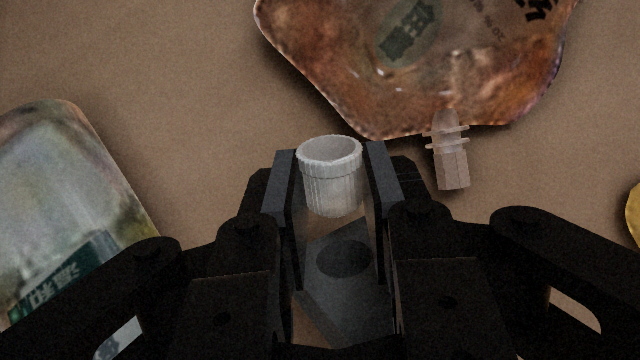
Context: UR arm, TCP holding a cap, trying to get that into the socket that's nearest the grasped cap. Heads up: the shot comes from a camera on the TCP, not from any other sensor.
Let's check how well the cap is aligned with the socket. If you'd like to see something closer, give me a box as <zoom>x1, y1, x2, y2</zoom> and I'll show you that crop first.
<zoom>250, 120, 450, 320</zoom>
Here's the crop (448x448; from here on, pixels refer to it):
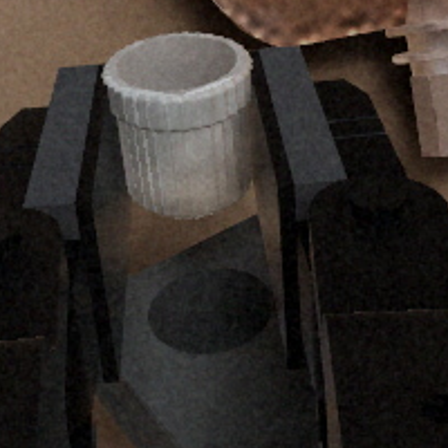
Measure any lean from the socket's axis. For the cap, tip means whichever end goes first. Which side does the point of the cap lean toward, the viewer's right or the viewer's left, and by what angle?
The viewer's left, 4°
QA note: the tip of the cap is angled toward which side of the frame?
Left
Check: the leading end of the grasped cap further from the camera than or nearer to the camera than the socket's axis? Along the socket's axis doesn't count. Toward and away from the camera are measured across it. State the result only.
further
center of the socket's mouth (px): (209, 308)
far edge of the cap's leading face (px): (183, 155)
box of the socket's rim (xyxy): [148, 268, 273, 354]
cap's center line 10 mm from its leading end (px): (182, 119)
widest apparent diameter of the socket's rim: 126 px
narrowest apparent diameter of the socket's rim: 84 px
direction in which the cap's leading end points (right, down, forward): [0.10, 0.87, 0.49]
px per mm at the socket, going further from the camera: 4.8
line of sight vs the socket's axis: 50°
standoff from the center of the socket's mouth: 18.9 mm
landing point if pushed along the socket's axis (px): (211, 300)
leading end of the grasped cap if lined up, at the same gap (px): (188, 195)
